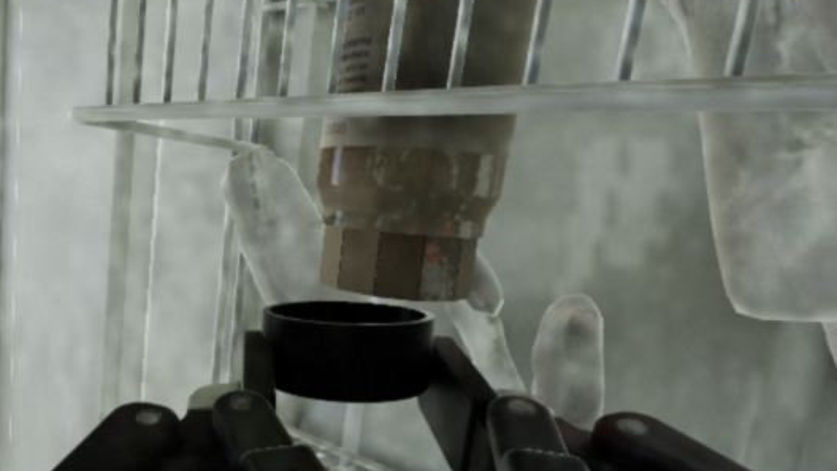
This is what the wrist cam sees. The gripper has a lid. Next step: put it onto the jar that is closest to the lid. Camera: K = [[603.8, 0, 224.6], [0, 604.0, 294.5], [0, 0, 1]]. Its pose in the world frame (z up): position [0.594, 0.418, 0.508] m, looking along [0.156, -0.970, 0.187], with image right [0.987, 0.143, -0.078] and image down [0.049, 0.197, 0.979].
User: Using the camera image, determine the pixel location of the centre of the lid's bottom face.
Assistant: (346, 311)

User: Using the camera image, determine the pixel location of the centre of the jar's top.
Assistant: (391, 287)

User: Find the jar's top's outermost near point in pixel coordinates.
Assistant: (392, 300)

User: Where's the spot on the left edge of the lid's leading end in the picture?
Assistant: (263, 307)

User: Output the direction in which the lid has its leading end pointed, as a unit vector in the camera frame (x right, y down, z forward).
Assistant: [0.01, -0.99, -0.12]

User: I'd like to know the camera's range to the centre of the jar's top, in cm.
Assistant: 16.9 cm

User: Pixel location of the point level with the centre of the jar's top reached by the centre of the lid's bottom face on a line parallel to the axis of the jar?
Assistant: (349, 286)

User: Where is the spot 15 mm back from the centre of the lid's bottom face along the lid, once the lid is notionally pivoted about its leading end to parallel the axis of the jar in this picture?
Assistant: (339, 365)

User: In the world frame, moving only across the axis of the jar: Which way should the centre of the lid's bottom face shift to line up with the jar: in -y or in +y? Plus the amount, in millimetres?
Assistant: -y, 1.7 mm

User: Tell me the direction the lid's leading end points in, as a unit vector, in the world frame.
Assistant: [-0.06, -0.08, -1.00]

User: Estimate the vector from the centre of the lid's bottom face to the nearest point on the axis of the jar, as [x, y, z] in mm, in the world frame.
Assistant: [12.7, -1.7, 0.0]

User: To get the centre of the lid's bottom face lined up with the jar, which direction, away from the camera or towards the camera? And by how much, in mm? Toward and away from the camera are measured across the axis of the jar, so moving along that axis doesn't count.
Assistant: Can't tell exactly from this view: somewhere between 2.0 mm towards and 10.0 mm away. A closer look or another angle would help.

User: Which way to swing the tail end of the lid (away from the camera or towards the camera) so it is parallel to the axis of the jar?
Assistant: Away

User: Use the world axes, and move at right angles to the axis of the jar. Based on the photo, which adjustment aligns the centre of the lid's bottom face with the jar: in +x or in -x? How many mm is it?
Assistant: +x, 12.7 mm

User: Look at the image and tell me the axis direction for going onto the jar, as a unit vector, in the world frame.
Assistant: [0.00, 0.00, -1.00]

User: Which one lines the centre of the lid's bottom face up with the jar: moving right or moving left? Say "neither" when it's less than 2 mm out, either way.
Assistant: Right
